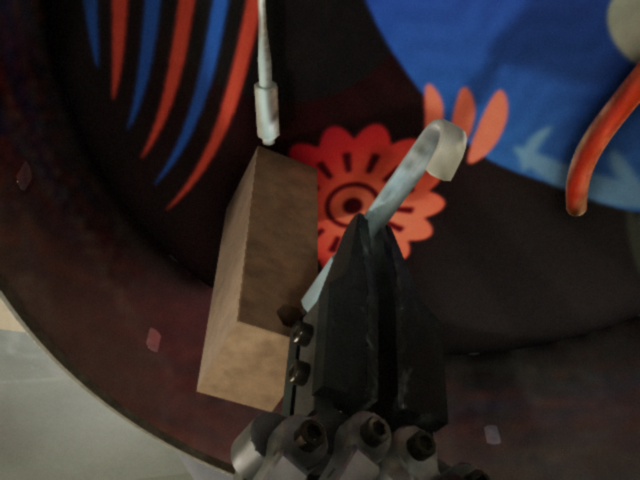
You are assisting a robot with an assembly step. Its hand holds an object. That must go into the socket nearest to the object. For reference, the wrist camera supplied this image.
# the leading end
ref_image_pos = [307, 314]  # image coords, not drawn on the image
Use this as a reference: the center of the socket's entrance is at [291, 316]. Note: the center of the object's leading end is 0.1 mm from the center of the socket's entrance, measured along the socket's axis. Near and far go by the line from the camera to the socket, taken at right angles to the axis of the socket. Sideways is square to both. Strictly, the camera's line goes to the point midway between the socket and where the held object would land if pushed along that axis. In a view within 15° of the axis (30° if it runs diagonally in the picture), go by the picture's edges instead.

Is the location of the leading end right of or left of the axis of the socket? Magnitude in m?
right, 0.0037 m
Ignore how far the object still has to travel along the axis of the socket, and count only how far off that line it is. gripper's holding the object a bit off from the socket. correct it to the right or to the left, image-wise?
to the left
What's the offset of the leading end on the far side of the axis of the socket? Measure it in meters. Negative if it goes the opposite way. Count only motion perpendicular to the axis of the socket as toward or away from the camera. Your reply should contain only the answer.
0.0047
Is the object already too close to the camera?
No
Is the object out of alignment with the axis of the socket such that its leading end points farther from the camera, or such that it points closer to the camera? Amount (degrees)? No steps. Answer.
closer, 1°
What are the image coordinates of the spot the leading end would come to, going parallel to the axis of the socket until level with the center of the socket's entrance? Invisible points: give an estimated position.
[307, 314]
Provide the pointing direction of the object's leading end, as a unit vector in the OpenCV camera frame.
[-0.46, 0.68, 0.57]
